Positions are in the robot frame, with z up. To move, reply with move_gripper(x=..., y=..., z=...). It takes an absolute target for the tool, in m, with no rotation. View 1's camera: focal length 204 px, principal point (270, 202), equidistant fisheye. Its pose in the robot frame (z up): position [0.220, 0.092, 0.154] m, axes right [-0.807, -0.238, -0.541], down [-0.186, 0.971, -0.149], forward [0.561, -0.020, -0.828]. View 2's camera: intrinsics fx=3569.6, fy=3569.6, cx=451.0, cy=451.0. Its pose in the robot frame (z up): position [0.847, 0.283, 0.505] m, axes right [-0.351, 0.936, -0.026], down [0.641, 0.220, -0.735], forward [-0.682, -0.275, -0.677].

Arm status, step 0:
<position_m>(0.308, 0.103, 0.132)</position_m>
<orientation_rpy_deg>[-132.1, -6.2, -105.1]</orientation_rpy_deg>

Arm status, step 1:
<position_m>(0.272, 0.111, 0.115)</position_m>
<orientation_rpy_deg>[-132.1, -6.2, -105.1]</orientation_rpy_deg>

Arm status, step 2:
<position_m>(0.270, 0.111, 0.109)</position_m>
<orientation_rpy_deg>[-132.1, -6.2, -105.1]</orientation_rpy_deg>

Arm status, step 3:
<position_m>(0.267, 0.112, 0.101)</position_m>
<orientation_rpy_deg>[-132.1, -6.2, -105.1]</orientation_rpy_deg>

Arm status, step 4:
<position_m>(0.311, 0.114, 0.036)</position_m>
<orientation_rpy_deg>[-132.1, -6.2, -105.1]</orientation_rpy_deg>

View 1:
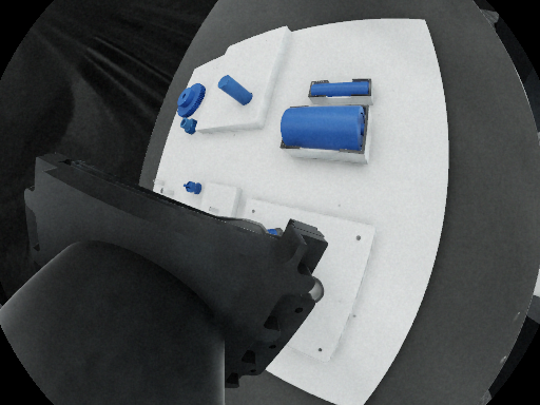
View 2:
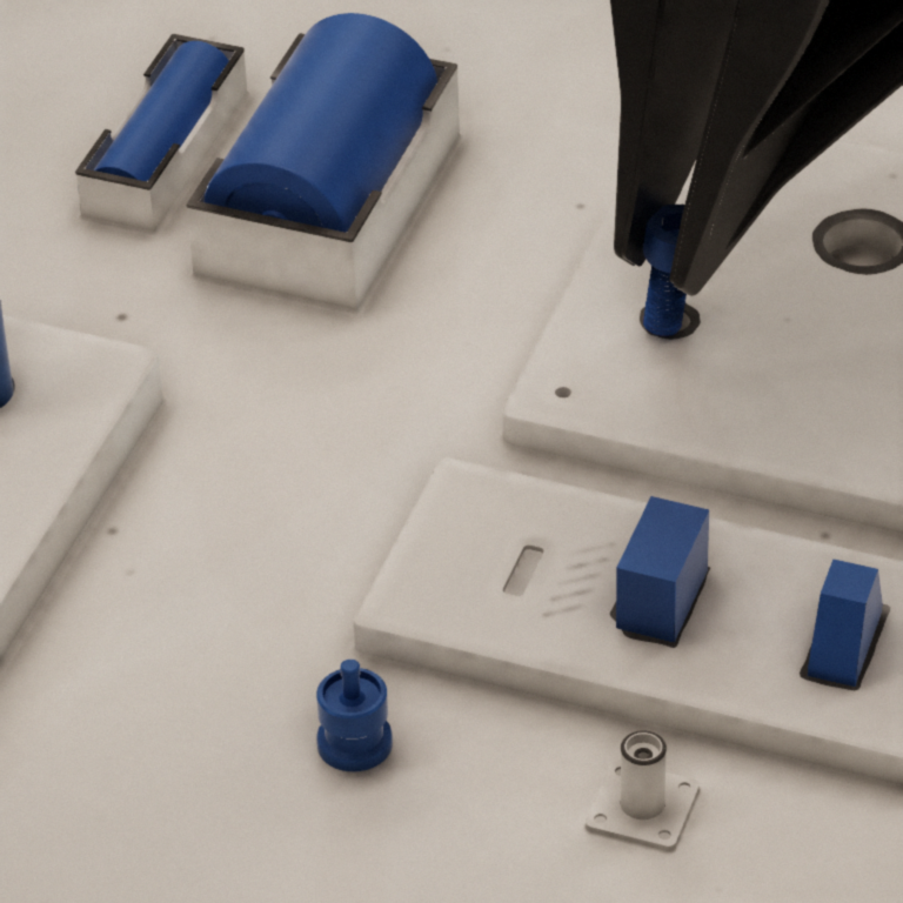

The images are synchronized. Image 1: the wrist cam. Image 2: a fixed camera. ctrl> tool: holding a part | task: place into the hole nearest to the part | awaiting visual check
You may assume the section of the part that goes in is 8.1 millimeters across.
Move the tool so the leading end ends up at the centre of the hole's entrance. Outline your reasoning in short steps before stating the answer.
Now at (0.311, 0.114, 0.036)
Move by (-0.004, 0.001, -0.001)
x: 0.311 - 0.004 = 0.307
y: 0.114 + 0.001 = 0.115
z: 0.036 - 0.001 = 0.035
Answer: move_gripper(x=0.307, y=0.115, z=0.035)
